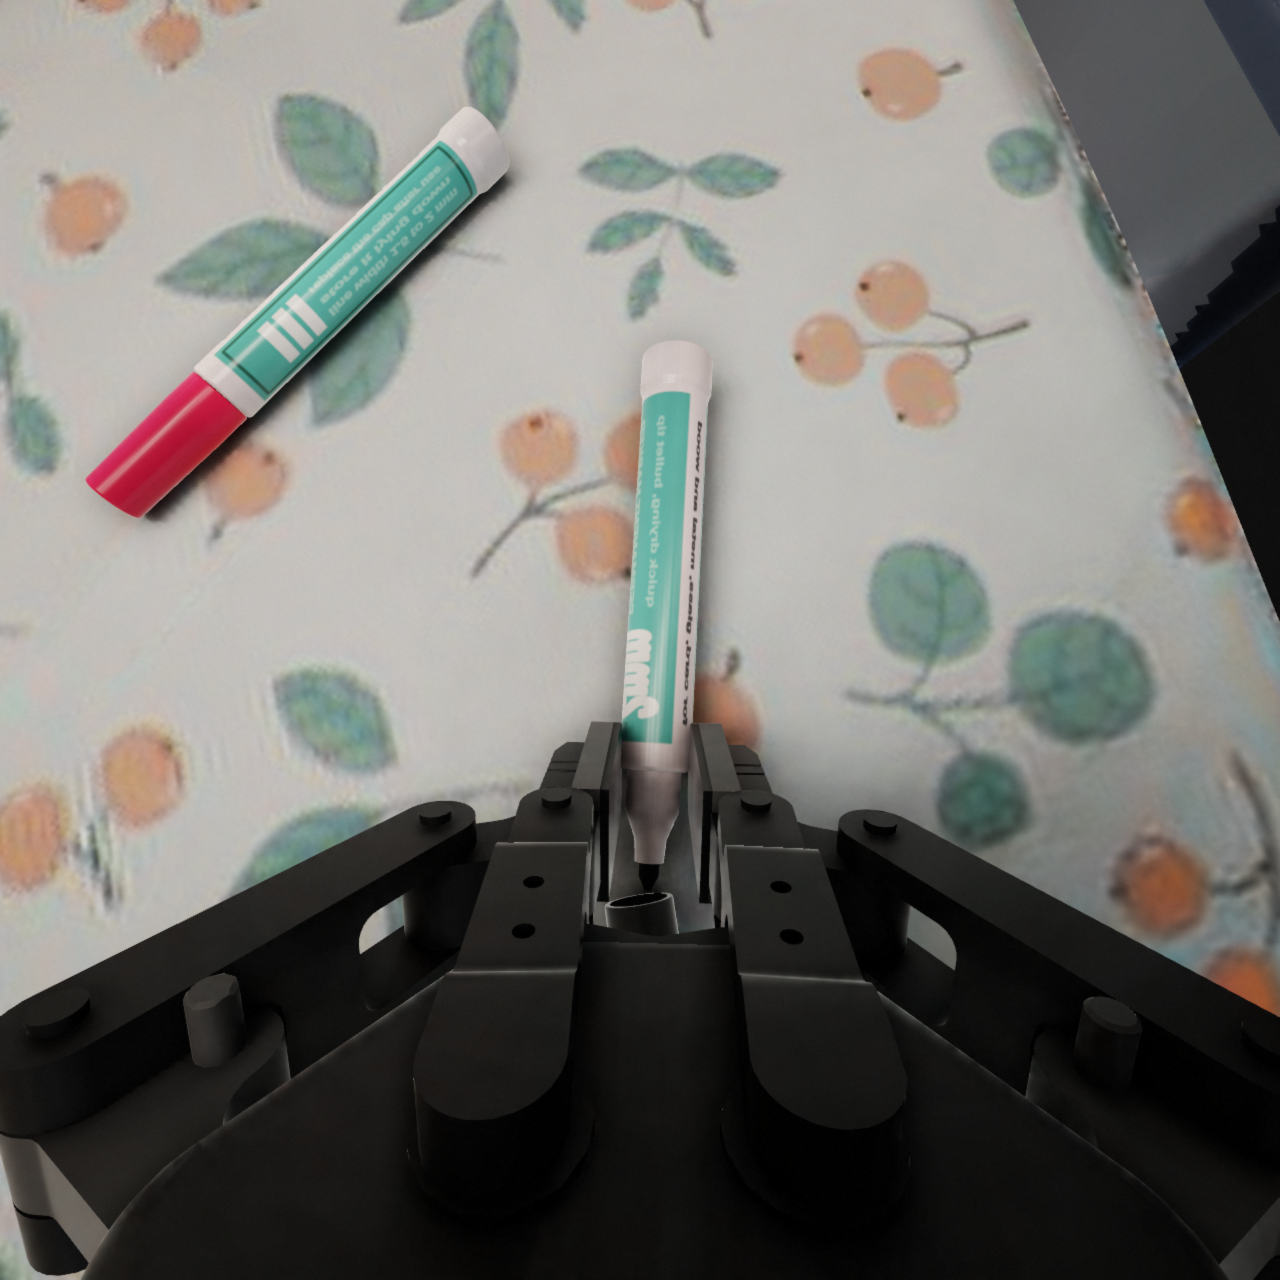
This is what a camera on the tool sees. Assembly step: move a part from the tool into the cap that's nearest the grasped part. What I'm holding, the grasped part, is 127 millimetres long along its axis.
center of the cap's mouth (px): (638, 899)
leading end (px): (647, 889)
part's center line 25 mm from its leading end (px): (654, 774)
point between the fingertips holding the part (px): (654, 775)
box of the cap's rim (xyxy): [609, 893, 667, 906]
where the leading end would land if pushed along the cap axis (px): (648, 898)

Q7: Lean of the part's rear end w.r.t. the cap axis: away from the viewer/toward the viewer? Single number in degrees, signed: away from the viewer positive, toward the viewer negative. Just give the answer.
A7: -3

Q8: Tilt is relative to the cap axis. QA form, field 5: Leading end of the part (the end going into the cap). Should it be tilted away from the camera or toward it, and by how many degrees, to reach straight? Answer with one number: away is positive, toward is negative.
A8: -3°

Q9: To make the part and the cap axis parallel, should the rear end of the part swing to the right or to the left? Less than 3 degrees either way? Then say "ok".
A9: left

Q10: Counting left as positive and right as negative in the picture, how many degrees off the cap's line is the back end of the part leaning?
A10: -12°
